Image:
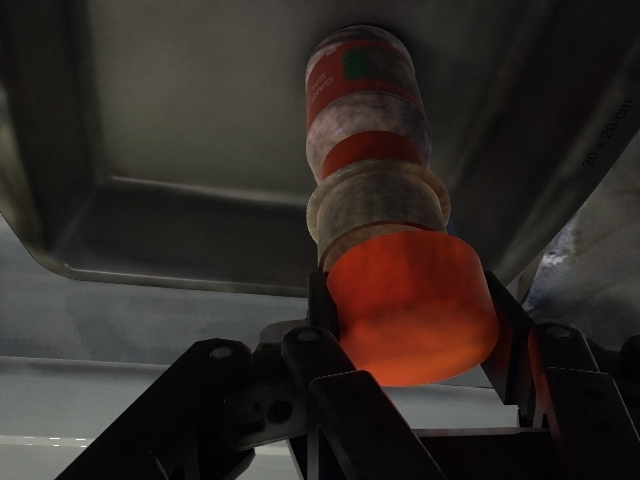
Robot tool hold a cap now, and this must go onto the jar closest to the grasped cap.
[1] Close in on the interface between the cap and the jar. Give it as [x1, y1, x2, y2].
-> [230, 150, 500, 420]
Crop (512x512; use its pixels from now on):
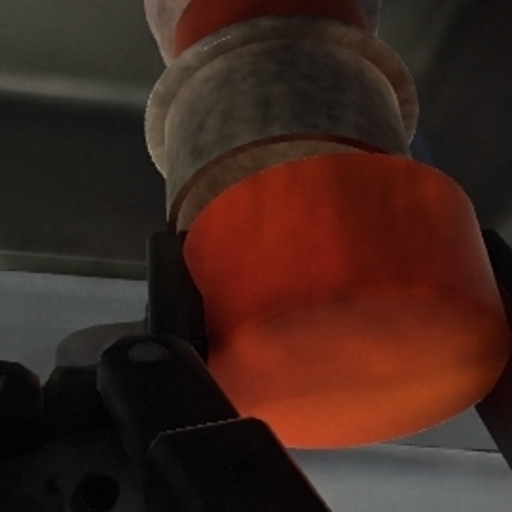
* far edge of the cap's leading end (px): (338, 320)
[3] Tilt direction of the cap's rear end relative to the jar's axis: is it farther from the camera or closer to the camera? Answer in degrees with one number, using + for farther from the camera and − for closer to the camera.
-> 6
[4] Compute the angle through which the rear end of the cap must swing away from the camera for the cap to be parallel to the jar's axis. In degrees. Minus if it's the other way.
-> -6
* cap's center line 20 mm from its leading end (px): (349, 364)
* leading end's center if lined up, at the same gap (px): (297, 243)
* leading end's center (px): (327, 246)
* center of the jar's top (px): (294, 226)
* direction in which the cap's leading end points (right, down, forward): [-0.06, -0.77, 0.64]
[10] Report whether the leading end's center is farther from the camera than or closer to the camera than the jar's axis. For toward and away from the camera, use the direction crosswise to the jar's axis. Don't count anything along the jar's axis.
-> farther
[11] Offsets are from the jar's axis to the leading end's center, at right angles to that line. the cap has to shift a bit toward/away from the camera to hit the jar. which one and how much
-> toward, 2 mm
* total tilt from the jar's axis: 6 deg
